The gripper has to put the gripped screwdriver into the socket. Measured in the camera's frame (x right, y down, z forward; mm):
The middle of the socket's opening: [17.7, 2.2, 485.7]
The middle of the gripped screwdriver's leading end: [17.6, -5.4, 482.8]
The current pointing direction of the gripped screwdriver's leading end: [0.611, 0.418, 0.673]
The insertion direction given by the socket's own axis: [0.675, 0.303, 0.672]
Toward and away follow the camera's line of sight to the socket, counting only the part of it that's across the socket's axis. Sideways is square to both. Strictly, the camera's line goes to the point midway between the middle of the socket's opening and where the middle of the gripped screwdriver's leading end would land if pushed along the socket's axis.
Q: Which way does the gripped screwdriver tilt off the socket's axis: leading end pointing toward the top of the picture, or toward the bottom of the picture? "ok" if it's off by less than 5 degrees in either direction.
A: Down
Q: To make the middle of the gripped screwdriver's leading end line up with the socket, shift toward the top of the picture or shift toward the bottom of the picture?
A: Down
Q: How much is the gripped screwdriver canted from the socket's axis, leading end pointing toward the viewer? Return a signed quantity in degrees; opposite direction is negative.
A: 0
